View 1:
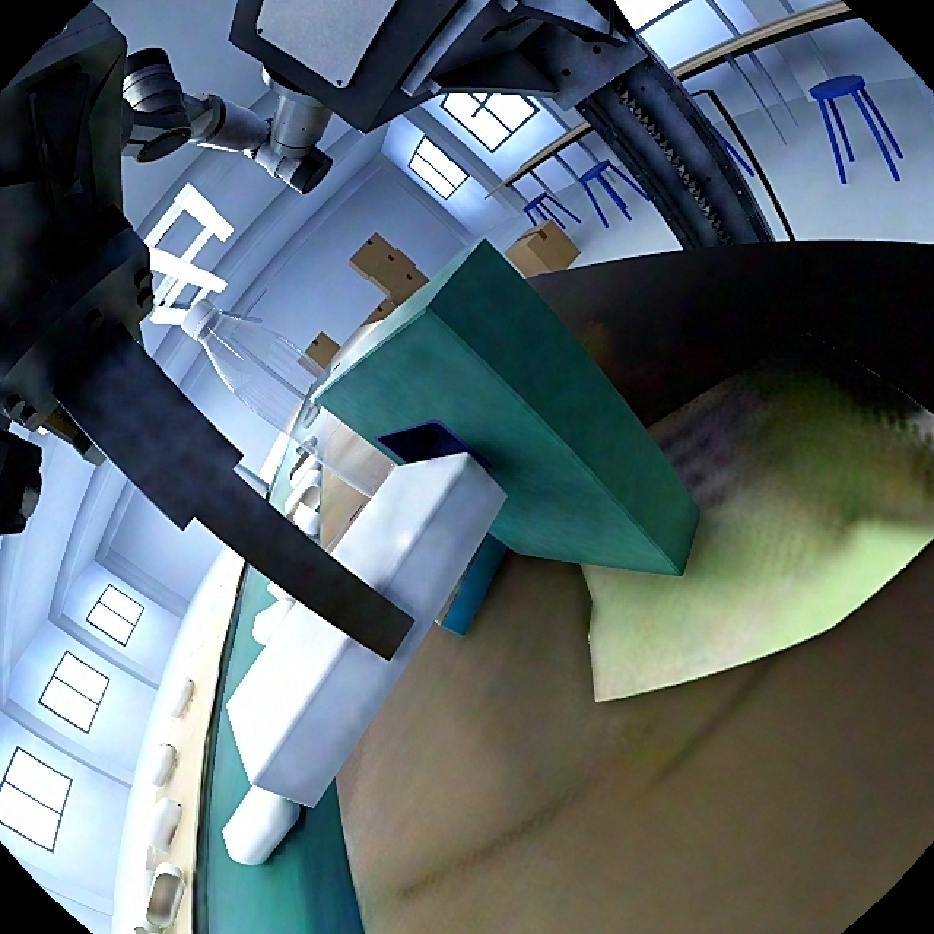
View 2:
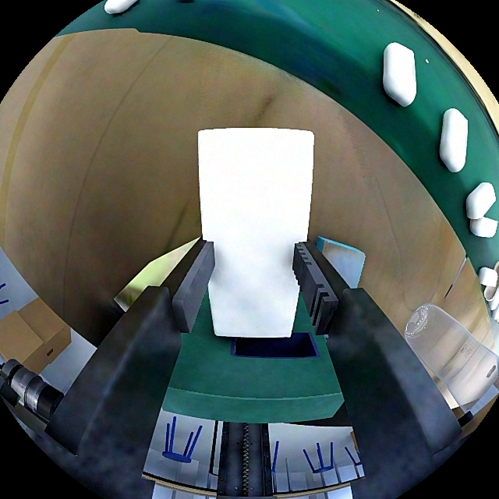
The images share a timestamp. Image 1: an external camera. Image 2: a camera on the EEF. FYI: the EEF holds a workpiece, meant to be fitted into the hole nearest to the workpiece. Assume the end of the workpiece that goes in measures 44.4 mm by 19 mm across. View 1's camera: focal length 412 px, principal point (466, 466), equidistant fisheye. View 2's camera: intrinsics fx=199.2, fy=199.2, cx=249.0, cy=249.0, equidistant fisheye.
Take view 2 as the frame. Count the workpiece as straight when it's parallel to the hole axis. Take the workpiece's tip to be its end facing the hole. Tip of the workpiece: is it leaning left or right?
Right.

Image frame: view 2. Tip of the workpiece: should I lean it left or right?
Left.

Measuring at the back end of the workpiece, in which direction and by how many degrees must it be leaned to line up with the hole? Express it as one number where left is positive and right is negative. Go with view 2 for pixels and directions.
-4°

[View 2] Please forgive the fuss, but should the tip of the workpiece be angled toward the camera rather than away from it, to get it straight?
Yes

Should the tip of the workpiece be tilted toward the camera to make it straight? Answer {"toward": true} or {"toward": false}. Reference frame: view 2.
{"toward": true}

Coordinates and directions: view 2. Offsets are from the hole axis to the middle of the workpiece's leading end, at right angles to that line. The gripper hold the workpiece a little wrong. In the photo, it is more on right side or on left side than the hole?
Left side

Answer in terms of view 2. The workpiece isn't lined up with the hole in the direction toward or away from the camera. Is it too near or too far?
Too far

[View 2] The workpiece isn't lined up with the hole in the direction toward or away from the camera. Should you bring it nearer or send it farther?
Nearer

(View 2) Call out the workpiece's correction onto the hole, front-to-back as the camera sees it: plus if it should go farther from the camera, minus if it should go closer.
-3.2 mm
